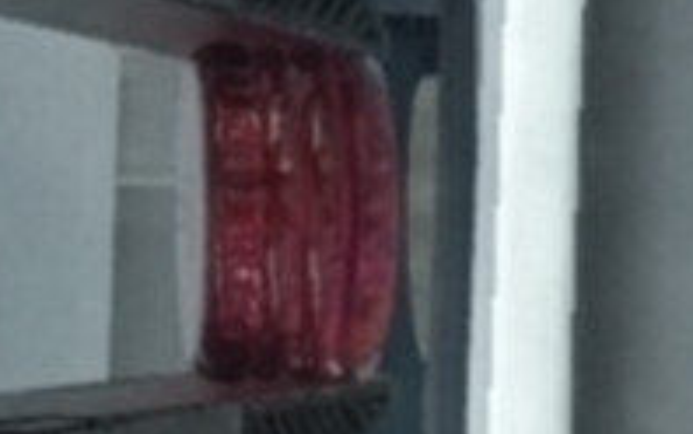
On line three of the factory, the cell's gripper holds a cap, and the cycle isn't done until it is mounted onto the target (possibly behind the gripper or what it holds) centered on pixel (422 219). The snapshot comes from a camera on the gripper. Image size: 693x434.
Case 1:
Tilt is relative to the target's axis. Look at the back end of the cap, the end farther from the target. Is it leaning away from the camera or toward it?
Toward it
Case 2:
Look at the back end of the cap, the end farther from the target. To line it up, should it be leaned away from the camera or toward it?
Away
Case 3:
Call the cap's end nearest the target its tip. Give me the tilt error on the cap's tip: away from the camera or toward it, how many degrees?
Away from the camera, 7°
